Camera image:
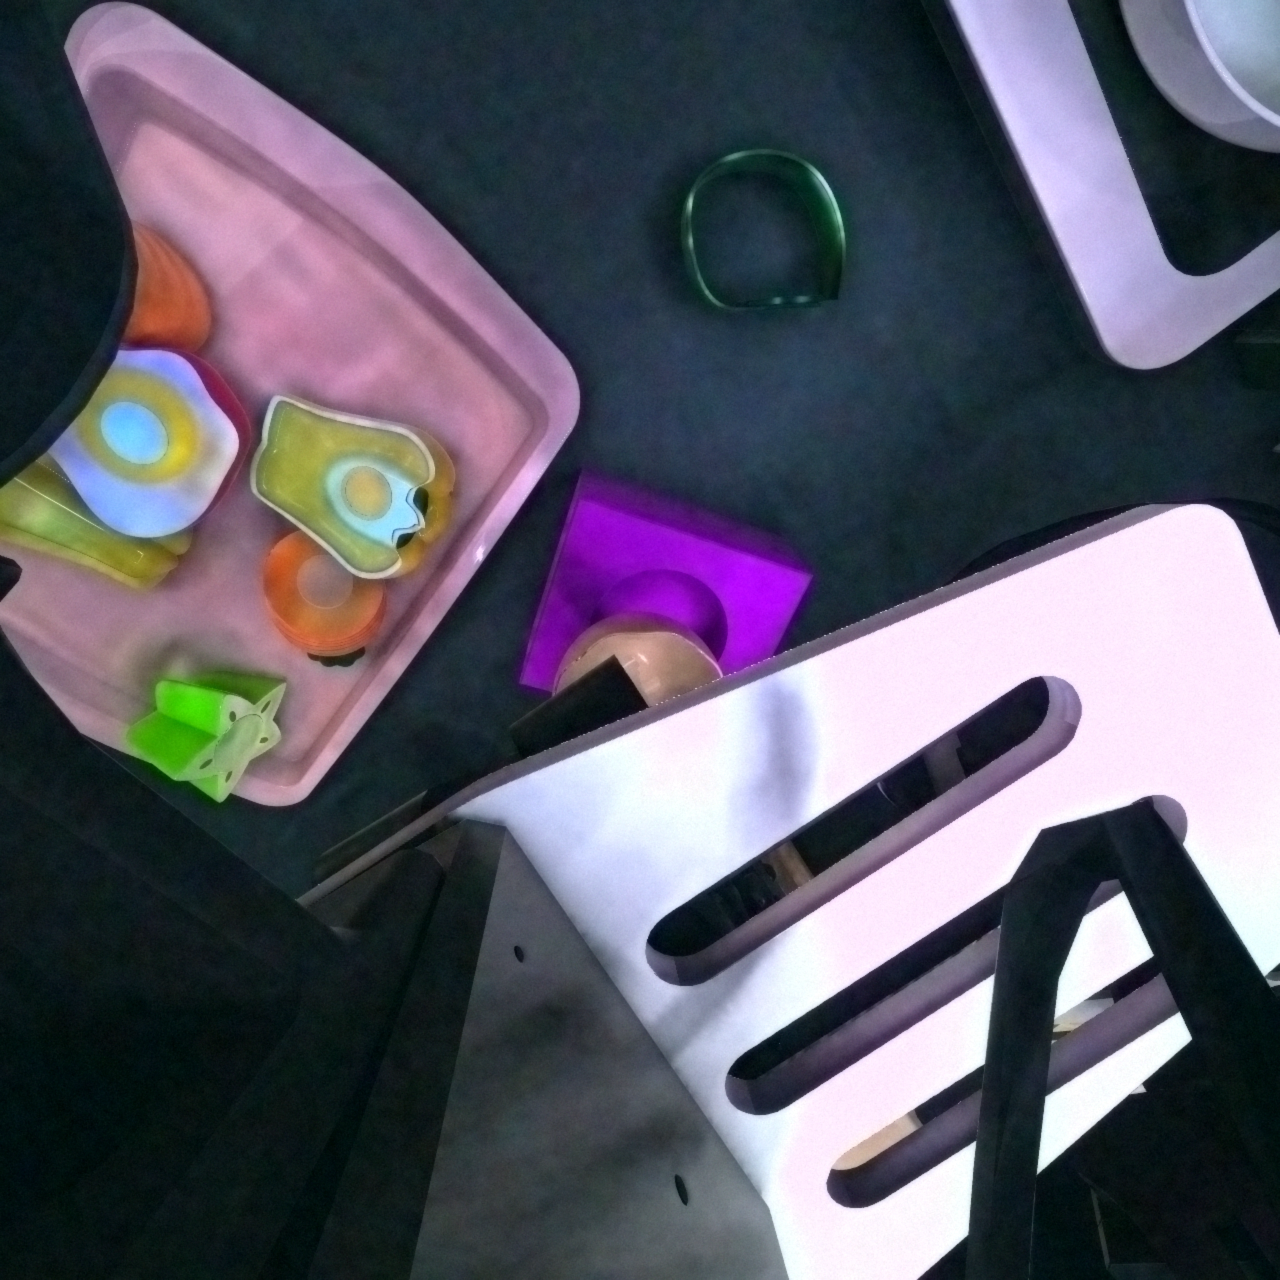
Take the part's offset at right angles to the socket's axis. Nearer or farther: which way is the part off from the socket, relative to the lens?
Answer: Nearer

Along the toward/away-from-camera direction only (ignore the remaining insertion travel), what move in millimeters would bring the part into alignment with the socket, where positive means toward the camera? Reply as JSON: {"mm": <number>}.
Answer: {"mm": -3.5}

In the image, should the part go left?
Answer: No

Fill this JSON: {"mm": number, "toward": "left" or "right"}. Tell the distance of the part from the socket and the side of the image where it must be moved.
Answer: {"mm": 8.6, "toward": "right"}

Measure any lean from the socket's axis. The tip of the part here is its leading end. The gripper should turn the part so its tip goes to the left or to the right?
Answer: So the tip goes to the right.
